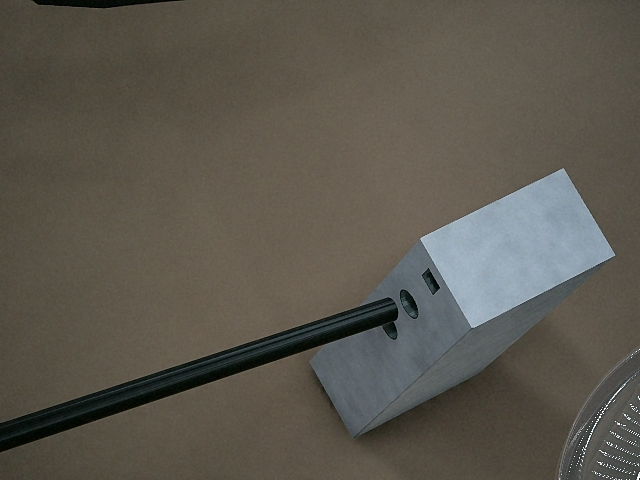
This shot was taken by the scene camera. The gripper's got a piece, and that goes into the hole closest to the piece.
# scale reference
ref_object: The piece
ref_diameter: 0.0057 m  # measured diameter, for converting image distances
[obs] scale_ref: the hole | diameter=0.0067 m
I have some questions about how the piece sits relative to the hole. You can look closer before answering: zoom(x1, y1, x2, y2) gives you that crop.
zoom(270, 270, 450, 450)
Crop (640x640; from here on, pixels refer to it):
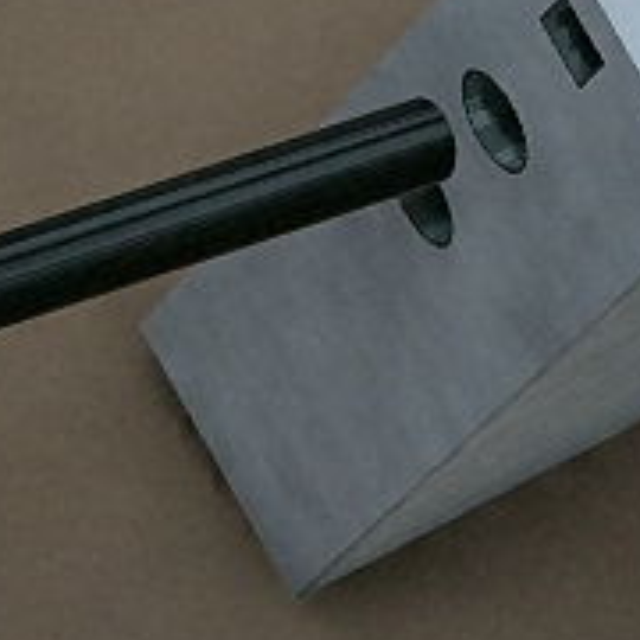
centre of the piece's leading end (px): (428, 139)
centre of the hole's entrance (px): (494, 121)
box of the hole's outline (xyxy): [464, 74, 524, 168]
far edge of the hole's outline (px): (475, 130)
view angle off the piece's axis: 55 degrees
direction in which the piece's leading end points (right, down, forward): [0.80, -0.24, 0.55]
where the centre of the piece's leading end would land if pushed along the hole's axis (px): (472, 118)
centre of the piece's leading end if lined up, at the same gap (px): (451, 143)

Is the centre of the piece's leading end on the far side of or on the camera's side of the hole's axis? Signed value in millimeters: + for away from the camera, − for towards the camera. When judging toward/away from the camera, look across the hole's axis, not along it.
3

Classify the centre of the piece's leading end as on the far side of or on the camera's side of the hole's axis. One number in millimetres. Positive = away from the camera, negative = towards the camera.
3

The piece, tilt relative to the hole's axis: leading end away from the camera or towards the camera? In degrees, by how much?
12 degrees away

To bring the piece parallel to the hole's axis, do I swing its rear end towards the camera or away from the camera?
away

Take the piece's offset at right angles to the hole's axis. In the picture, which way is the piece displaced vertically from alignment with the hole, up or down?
Up

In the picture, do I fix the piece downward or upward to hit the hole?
Fix it downward in the picture.

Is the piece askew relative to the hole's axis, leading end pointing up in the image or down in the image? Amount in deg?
7 degrees down
